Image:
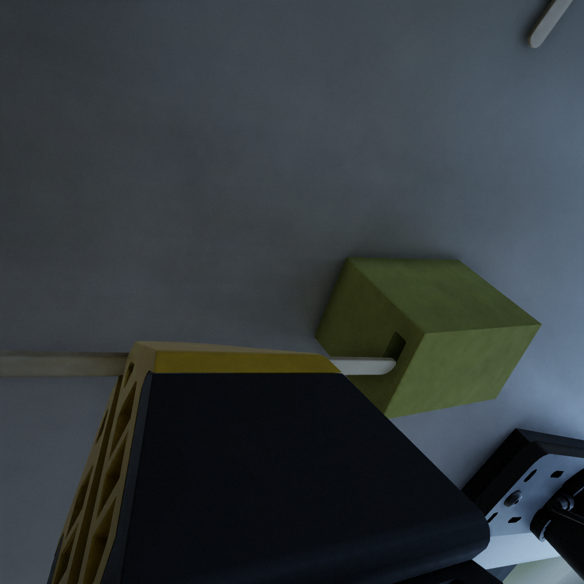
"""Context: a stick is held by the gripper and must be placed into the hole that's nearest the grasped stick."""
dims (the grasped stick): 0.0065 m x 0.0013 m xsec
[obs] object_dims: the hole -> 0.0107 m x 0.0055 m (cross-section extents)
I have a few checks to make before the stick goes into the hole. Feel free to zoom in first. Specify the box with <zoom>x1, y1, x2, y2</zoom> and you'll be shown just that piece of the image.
<zoom>320, 320, 440, 440</zoom>
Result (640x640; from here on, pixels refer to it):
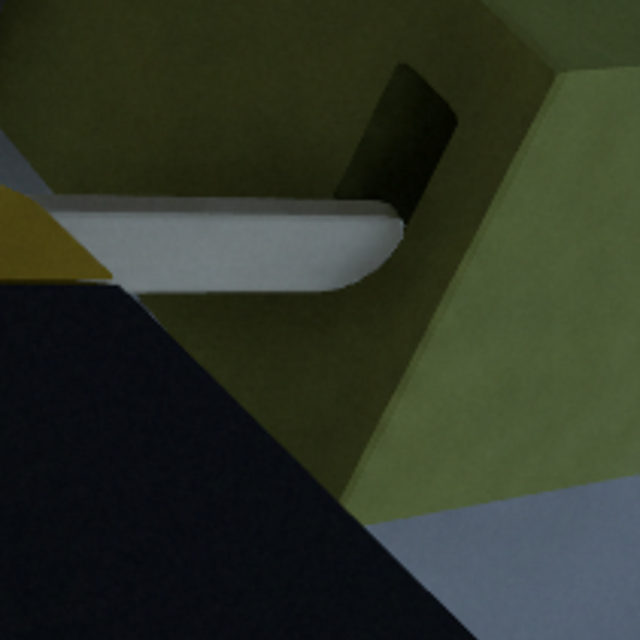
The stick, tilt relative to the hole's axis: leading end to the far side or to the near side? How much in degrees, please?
3.6° to the far side
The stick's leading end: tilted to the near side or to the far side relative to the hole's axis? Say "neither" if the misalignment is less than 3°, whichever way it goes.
Far side
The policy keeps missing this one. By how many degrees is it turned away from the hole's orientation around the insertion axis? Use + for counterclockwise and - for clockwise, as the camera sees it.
-10.3°
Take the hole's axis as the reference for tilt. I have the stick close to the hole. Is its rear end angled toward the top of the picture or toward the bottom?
Top
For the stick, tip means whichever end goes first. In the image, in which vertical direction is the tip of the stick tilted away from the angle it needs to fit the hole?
Down
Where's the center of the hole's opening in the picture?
(393, 162)
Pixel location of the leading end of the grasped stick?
(387, 246)
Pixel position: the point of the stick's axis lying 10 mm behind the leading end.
(256, 245)
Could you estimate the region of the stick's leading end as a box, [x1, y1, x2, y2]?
[353, 204, 421, 288]
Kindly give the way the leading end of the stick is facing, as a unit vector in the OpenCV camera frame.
[0.80, 0.08, 0.60]
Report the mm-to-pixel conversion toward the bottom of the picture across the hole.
18.1
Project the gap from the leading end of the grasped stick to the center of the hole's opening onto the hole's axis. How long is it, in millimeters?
1 mm
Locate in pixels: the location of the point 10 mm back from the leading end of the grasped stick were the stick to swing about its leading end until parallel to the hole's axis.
(250, 262)
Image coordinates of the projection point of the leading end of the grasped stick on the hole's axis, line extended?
(377, 164)
